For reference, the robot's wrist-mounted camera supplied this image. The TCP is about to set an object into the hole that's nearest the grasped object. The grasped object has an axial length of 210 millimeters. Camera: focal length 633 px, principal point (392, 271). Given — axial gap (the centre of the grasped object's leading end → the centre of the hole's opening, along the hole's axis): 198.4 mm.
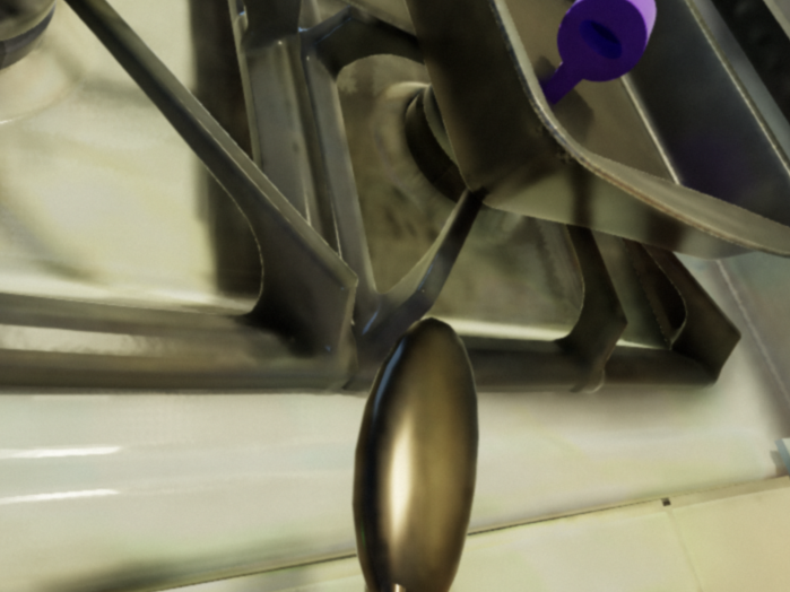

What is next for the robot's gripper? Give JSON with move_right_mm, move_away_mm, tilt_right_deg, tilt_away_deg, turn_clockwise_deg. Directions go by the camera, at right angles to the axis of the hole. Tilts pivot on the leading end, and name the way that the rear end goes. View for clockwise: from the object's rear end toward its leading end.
{"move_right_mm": 0.4, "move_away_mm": 0.1, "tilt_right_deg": -13, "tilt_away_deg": 2, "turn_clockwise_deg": 0}
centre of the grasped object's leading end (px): (442, 321)
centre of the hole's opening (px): (600, 39)
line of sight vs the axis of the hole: 17.4°
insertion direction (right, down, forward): [0.40, -0.56, 0.73]
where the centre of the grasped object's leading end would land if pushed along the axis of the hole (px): (600, 39)
